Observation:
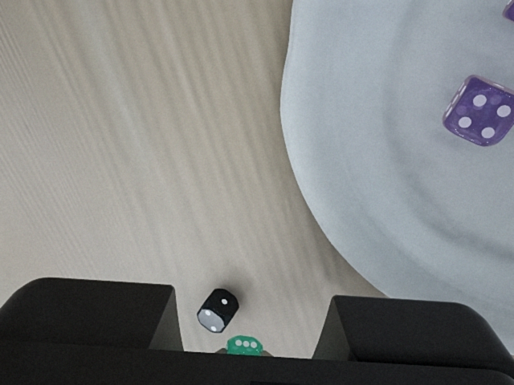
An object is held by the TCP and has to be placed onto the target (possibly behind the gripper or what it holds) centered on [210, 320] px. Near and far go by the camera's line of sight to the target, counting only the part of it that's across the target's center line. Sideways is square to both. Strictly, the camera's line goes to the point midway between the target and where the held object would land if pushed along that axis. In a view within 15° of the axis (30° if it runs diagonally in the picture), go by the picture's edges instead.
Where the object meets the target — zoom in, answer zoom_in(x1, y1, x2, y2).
zoom_in(170, 205, 350, 385)
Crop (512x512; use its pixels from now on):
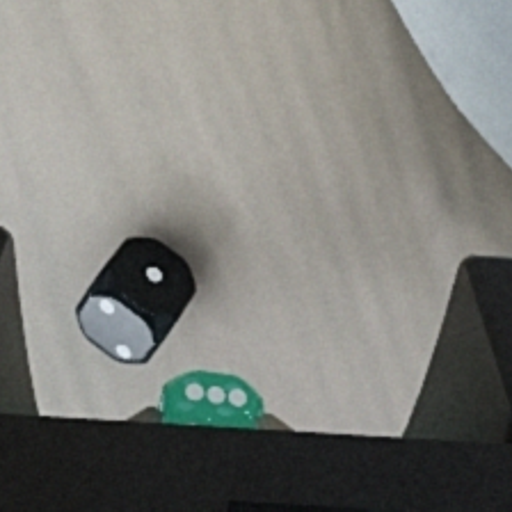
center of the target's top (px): (115, 329)
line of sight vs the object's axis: 58 degrees
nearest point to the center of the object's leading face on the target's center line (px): (100, 349)
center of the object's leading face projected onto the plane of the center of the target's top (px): (221, 374)

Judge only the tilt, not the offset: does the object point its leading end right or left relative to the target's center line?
left

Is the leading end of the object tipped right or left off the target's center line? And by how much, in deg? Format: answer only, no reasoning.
left, 24 degrees
